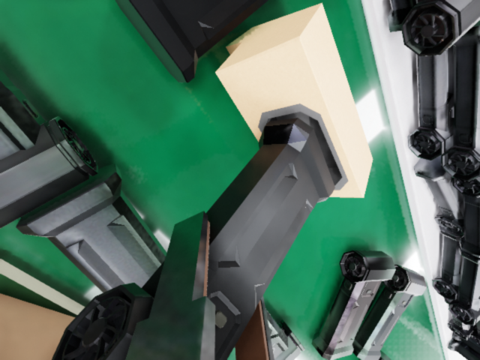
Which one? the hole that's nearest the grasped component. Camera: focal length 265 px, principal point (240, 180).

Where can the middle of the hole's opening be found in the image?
(303, 154)
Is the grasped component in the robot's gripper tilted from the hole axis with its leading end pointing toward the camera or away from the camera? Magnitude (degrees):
0 degrees
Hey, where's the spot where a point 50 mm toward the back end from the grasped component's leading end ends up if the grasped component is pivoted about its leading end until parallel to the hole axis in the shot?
(273, 221)
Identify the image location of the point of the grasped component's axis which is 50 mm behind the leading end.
(261, 215)
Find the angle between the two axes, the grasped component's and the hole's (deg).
8 degrees
